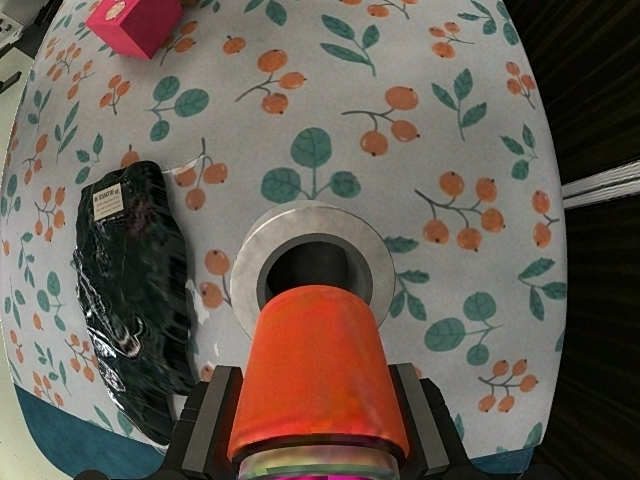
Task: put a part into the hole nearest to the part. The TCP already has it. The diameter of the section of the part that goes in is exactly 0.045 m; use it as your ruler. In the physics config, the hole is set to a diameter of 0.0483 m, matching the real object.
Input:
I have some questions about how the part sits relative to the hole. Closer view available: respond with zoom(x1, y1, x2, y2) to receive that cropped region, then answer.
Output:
zoom(150, 100, 530, 480)
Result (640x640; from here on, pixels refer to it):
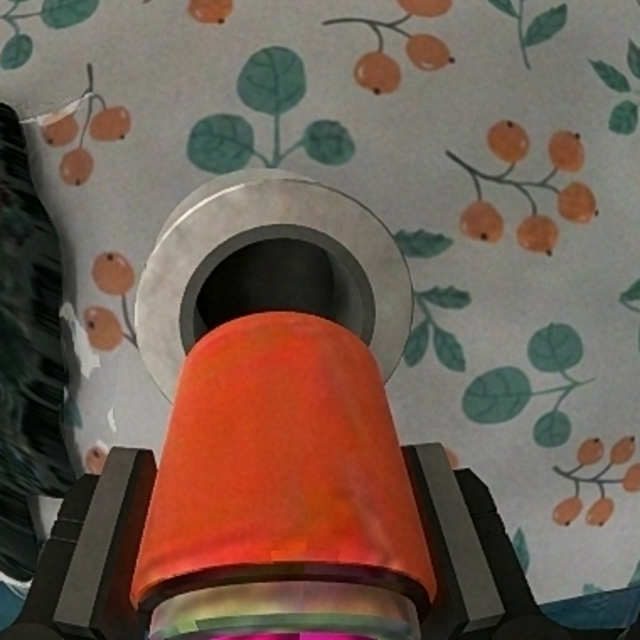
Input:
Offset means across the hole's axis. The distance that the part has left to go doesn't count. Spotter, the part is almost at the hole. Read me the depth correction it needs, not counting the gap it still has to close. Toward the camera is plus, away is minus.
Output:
+2 mm
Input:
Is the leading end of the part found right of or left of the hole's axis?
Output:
Left
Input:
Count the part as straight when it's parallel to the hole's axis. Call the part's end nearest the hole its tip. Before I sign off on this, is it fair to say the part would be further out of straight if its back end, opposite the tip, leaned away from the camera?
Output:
Yes
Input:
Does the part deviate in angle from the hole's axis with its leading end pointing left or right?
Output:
Right
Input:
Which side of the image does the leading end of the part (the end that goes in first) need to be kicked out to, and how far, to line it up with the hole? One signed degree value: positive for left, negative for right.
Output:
12°
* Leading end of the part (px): x=280, y=393
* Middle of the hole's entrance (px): x=280, y=324
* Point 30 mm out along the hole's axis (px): x=301, y=374
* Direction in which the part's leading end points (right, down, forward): [-0.03, -0.43, 0.90]
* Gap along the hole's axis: 32 mm
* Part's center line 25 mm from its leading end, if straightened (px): x=303, y=462
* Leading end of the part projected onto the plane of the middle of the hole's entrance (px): x=262, y=336
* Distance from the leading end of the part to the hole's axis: 6 mm
